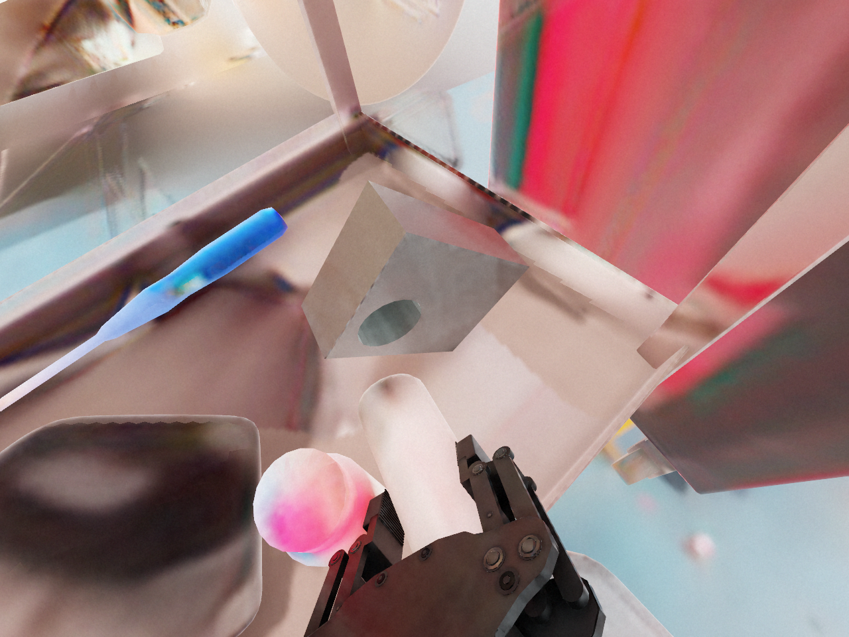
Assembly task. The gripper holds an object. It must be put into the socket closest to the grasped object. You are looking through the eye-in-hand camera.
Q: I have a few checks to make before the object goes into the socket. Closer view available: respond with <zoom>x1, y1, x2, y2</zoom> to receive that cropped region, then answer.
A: <zoom>180, 230, 510, 560</zoom>
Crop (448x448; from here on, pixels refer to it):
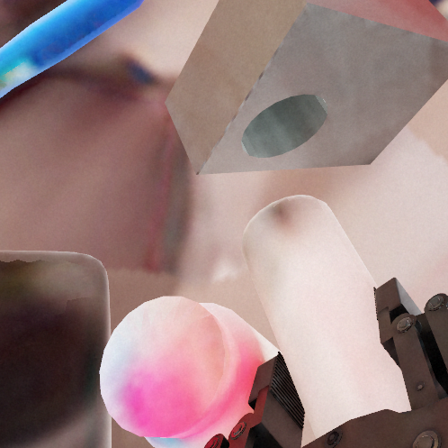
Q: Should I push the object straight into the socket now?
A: Not yet. Swing the object's back end 13° away from the camera, pivoting on its leading end. Move the object 20.2 mm right and 12.3 mm towards the camera. Then slide it straight in.
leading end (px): [284, 226]
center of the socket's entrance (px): [286, 127]
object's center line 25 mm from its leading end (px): [309, 275]
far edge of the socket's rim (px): [295, 148]
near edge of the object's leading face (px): [269, 202]
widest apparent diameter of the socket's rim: 95 px
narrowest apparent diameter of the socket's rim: 49 px
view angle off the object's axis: 55°
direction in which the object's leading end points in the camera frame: [-0.44, -0.60, 0.67]
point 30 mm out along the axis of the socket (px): [318, 183]
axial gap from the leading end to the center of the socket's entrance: 33.6 mm
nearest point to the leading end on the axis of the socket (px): [322, 190]
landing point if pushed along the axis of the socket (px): [251, 162]
